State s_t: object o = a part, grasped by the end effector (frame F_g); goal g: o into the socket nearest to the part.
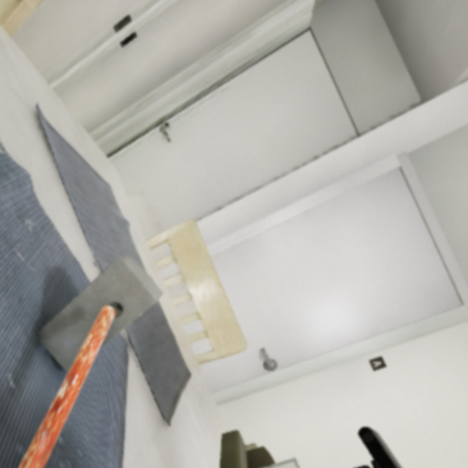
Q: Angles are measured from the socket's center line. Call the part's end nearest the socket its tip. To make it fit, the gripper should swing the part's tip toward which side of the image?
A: Left
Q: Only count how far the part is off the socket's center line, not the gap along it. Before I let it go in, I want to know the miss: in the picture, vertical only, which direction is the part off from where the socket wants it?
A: Up
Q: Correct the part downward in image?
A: Yes
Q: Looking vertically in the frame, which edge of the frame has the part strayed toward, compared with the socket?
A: The top edge
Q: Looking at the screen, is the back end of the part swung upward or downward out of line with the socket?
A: downward
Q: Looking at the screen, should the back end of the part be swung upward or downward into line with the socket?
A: upward
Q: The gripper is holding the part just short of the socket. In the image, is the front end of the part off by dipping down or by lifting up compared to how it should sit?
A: up
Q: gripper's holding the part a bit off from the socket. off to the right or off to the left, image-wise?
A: to the right
